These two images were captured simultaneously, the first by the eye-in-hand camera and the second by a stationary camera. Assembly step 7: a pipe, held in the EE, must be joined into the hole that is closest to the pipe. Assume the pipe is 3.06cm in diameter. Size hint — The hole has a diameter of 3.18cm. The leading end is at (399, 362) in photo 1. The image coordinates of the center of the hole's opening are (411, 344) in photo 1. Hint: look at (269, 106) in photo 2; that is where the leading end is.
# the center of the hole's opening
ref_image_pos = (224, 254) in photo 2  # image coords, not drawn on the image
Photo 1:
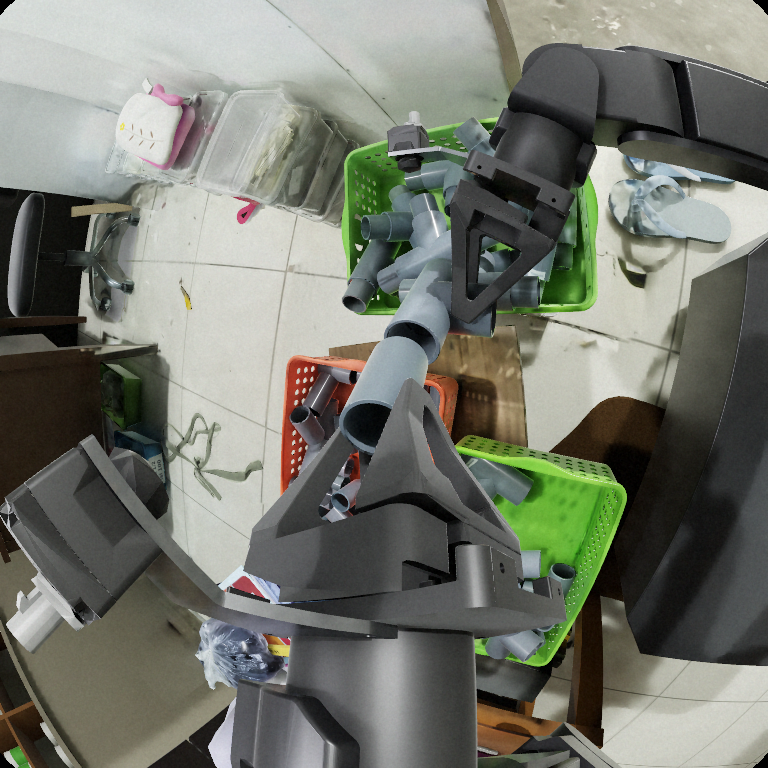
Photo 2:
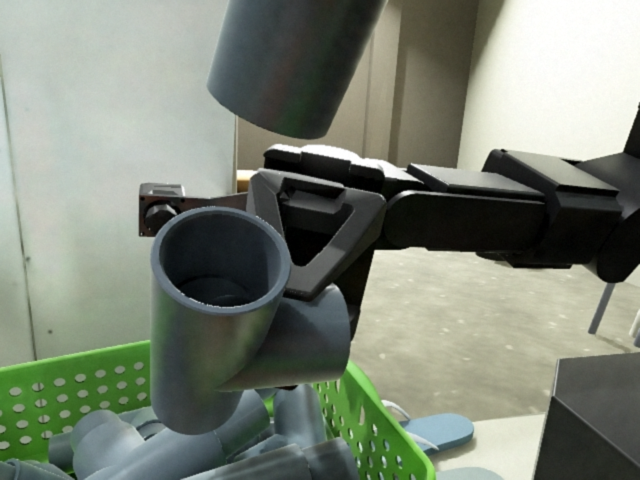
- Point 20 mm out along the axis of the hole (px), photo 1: (401, 364)
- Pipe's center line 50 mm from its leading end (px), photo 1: (378, 420)
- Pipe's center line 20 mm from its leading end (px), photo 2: (300, 21)
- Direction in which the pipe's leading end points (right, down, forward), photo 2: [-0.40, 0.76, 0.52]
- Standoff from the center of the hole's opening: 37.3 mm
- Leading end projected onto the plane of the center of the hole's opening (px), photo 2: (244, 213)
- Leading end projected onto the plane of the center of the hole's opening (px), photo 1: (419, 323)

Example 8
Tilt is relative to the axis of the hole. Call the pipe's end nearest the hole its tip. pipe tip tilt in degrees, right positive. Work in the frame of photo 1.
-4

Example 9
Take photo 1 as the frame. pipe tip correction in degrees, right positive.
4

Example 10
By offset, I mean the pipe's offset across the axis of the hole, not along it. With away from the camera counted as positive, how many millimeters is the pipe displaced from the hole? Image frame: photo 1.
-17.7 mm

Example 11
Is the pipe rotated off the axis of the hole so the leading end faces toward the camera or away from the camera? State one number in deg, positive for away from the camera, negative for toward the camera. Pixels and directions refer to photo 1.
14

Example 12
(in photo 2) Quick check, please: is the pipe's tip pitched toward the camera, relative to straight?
Yes

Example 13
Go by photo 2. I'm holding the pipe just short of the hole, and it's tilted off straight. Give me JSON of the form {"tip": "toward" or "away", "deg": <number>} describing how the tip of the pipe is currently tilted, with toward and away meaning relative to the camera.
{"tip": "toward", "deg": 12}
